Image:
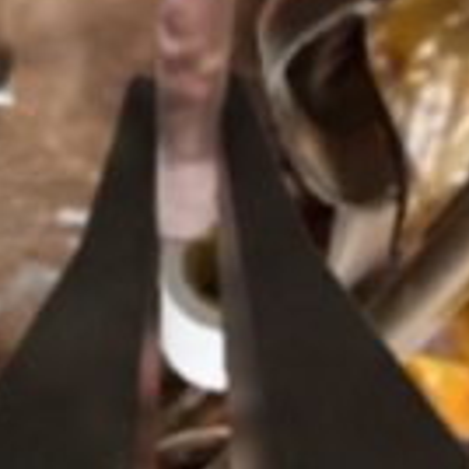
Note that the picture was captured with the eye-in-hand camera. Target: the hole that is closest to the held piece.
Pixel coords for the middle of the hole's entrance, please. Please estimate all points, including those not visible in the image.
(230, 265)
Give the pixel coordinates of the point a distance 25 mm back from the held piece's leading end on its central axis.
(187, 135)
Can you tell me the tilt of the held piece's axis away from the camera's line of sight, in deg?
23
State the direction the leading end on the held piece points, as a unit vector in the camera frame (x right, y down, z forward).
[0.01, 0.42, 0.91]
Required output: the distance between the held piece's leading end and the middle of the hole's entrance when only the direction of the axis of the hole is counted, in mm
37
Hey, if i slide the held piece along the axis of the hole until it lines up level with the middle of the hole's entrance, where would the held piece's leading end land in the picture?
(181, 292)
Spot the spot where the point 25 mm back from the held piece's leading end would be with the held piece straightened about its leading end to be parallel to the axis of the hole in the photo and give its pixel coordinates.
(186, 149)
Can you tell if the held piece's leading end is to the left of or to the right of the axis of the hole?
Left
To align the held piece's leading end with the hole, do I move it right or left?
Right
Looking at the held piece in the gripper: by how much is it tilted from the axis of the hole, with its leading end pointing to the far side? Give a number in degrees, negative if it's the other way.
-4
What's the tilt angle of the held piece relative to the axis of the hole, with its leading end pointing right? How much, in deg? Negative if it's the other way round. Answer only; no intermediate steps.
0
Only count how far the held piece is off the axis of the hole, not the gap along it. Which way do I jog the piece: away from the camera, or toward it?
away
